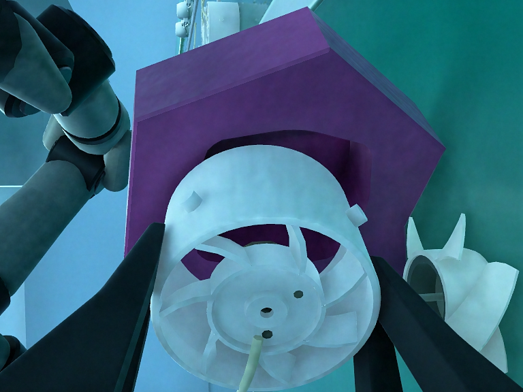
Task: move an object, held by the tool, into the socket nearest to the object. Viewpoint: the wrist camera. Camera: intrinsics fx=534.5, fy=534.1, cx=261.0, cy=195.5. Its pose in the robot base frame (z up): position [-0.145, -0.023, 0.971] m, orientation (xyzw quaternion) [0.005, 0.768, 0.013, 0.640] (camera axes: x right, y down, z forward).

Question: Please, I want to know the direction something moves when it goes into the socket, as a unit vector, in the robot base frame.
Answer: [0.76, -0.65, 0.00]
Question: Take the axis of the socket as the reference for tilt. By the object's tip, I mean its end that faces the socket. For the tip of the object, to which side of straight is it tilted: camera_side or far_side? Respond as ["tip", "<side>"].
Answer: ["tip", "far_side"]
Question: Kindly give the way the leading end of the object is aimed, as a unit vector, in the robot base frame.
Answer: [0.87, -0.48, -0.11]
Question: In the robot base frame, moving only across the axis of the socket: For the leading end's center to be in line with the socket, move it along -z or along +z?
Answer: -z
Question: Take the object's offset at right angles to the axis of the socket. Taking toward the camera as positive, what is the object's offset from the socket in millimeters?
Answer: 1.4 mm
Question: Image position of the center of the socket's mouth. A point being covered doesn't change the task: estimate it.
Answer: [280, 206]
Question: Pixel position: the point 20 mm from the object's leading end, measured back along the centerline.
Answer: [263, 275]
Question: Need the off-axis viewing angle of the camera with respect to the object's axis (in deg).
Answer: 33
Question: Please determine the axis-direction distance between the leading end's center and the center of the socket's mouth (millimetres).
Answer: 8.1
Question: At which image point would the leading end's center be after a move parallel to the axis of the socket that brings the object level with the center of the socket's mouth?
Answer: [254, 209]
